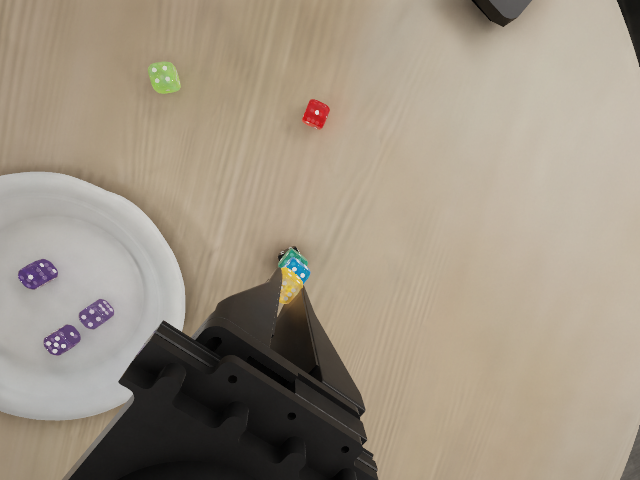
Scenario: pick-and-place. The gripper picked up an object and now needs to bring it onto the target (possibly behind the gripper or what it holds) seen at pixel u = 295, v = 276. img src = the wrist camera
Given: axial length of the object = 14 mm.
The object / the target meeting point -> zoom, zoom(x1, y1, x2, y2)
zoom(240, 220, 340, 320)
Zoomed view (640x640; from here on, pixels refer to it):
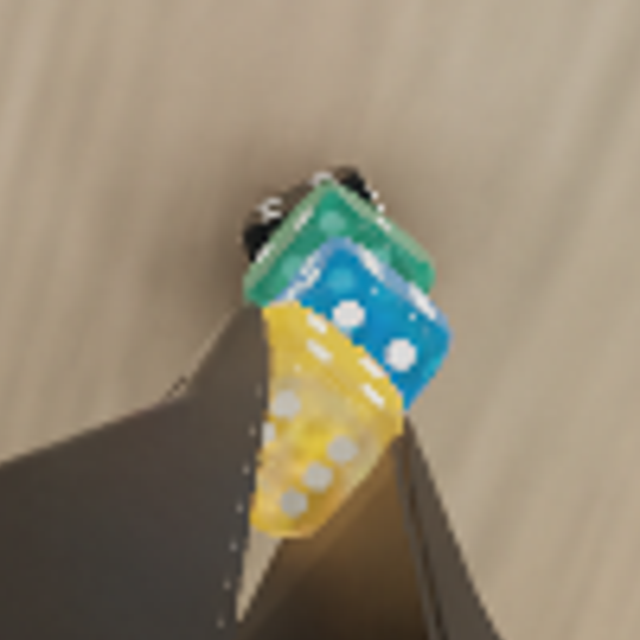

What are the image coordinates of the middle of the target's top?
(353, 360)

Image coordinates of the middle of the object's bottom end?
(289, 387)

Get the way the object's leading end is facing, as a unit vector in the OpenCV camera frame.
[-0.09, -0.27, 0.96]

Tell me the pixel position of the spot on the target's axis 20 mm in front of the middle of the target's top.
(366, 422)

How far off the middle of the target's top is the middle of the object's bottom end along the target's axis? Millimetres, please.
Unclear when looking along the axis: about 4 to 25 mm. A side view would help.

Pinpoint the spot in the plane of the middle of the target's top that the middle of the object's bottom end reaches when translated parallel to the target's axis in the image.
(287, 363)

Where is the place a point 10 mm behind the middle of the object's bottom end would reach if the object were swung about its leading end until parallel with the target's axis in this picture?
(292, 419)

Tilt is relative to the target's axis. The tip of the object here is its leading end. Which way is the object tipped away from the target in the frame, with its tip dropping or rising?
rising

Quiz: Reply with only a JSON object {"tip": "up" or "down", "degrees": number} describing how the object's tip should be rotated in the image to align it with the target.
{"tip": "down", "degrees": 7}

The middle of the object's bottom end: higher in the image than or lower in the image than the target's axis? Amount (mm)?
0 mm

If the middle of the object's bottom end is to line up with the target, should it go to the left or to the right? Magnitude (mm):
6 mm right
